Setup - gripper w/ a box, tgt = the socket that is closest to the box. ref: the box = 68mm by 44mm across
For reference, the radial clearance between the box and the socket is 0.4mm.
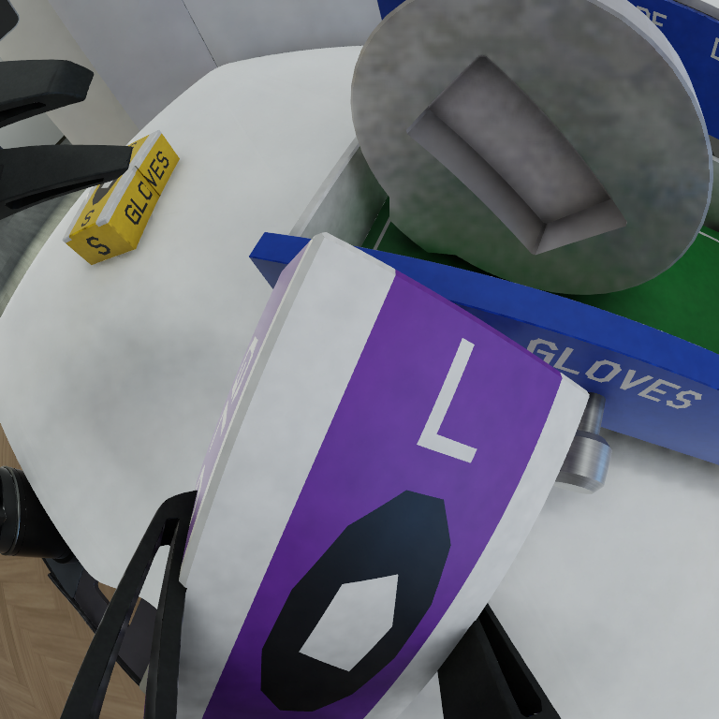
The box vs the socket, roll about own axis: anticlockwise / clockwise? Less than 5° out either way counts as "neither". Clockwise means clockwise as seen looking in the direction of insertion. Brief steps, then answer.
Across its leading end, its midline runs from (296, 252) to (529, 378)
Matched to the socket, that would run from (295, 253) to (531, 379)
So it's rolled about 1° clockwise
So: neither
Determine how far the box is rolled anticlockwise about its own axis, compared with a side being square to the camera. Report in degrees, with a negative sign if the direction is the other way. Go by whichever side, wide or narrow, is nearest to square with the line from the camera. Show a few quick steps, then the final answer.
Across its leading end, its midline runs from (296, 252) to (529, 378)
Square to the camera, that would run from (301, 271) to (565, 383)
So it's rolled about 28° clockwise
So: -28
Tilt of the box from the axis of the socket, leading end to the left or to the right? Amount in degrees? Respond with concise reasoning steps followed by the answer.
Leading end at (434, 324)
50 mm back along its center line: (345, 523)
If it were straight, that would be at (317, 524)
The difference has a component of 24.7 px to the right
At about 4.57 px/mm, that's 24.7 / 4.57 = 5.4 mm
Its rear end leans asin(5.4 / 50) = 6° that way, so its leading end points to the left
So: 6° left
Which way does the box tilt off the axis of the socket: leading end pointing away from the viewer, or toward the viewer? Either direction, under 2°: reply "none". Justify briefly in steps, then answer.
If it were straight, the box would be seen about 66° from end-on
It's seen about 79° from end-on
Its rear end leans 79 - 66 = 13° away from the viewer, so its leading end points toward the viewer
So: toward
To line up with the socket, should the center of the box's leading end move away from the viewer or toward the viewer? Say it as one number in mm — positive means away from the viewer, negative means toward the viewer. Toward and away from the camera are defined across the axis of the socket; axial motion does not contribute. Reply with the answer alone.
+4.0
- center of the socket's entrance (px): (516, 169)
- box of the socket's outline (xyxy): [404, 52, 629, 255]
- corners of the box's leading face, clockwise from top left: (320, 226), (593, 393), (481, 368), (283, 267)
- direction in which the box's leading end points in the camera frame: [0.40, -0.92, 0.03]
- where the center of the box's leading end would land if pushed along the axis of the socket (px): (519, 160)
